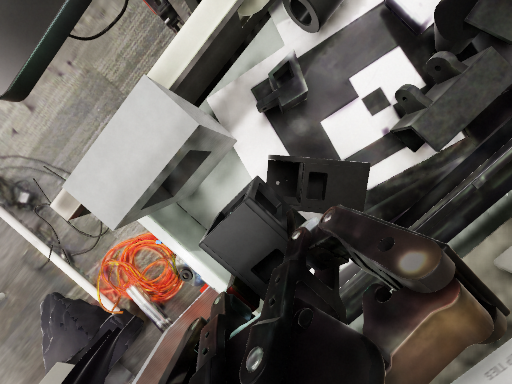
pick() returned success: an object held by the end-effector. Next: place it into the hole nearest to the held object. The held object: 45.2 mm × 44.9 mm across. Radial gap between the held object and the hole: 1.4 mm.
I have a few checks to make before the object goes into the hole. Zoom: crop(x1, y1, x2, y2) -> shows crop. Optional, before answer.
crop(90, 70, 310, 290)
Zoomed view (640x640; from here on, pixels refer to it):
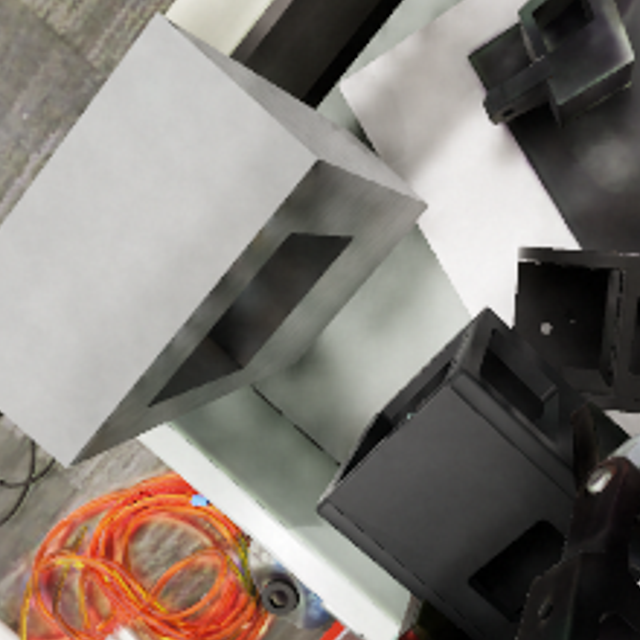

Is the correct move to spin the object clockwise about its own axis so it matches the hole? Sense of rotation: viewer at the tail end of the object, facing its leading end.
yes

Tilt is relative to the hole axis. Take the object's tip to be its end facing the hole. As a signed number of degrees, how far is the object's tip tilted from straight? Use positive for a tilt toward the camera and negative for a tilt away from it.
+6.6°

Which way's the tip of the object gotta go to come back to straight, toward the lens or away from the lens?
Away

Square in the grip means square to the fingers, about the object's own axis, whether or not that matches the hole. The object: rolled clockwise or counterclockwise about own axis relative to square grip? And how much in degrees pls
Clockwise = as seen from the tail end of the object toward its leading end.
counterclockwise, 1.4 degrees

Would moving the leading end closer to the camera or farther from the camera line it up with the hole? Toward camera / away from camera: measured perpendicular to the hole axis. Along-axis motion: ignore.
farther

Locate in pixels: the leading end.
(407, 397)

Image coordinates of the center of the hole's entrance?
(263, 312)

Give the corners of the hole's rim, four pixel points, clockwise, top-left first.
(290, 232), (355, 237), (243, 368), (145, 408)

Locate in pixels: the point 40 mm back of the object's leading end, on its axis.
(534, 513)

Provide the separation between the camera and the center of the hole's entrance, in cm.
17.0 cm

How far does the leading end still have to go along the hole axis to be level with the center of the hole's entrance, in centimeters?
3.82 cm

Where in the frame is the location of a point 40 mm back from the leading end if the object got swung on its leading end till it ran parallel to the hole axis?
(539, 516)

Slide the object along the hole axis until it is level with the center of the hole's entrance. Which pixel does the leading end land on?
(278, 282)
